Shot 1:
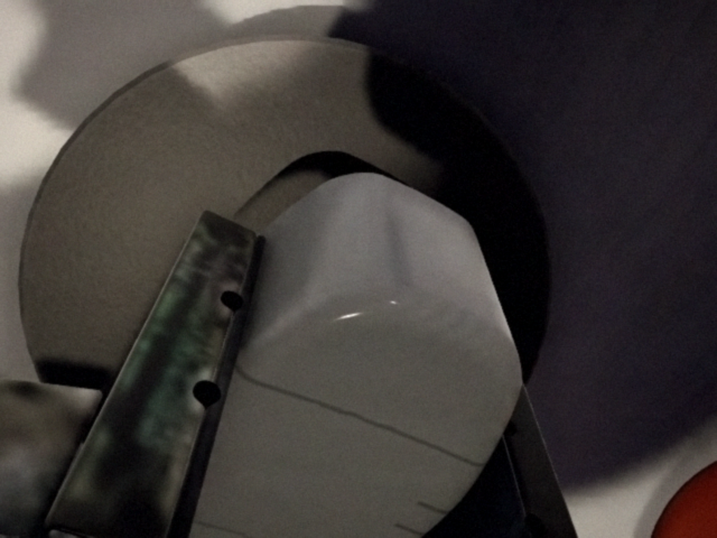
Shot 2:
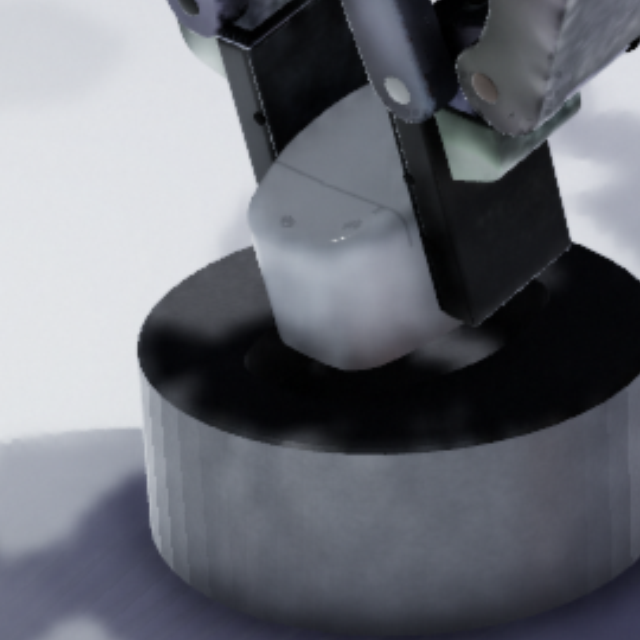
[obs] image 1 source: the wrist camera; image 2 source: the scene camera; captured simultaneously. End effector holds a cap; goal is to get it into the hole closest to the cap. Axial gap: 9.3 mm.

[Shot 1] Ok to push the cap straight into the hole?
Not yet. Swing the cap's rear end 6° right and 15° toward the camera, pivoting on its leading end. Shift the cap 3.2 mm left and 1.5 mm away from the camera. Then slide it straight in.
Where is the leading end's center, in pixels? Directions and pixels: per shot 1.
[324, 334]
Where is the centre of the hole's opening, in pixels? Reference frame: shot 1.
[299, 318]
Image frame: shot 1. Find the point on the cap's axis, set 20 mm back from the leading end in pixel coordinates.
[318, 464]
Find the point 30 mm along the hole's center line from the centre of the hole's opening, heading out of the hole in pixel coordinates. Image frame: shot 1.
[304, 443]
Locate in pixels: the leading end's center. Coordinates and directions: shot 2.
[419, 266]
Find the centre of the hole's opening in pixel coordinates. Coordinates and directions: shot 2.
[398, 326]
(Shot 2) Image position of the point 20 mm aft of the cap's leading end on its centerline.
[391, 158]
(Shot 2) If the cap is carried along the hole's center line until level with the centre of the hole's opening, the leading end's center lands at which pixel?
[422, 323]
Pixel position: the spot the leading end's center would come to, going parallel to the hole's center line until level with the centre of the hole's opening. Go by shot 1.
[321, 307]
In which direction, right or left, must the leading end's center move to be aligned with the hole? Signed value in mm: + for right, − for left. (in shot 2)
-3.5
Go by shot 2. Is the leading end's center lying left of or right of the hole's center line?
Right
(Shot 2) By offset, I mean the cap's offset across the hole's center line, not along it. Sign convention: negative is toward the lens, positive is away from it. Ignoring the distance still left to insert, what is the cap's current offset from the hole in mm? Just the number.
0.7
